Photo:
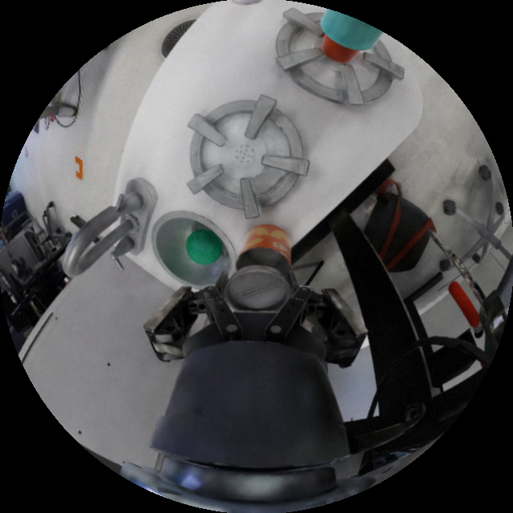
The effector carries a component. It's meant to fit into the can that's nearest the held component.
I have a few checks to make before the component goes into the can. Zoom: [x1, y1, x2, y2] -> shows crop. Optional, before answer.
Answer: [210, 210, 320, 320]
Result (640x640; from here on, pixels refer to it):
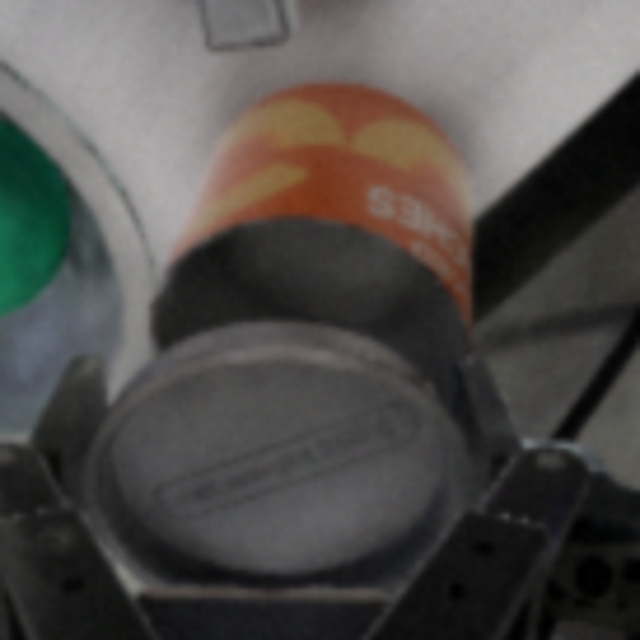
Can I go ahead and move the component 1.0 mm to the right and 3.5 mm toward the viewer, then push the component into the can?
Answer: No. That move goes the wrong way. Tilt the component's tail end 8° to the left and 5° away from the viewer, pivoting on its leading end. Shift the component 1.0 mm to the right and 3.5 mm away from the viewer. Then push it straight in.
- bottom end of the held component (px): [278, 462]
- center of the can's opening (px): [308, 350]
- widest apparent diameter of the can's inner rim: 310 px
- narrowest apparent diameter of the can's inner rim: 234 px
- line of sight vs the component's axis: 44°
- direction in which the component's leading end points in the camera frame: [0.01, -0.55, 0.84]
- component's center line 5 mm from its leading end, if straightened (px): [273, 483]
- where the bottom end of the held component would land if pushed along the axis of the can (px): [305, 337]
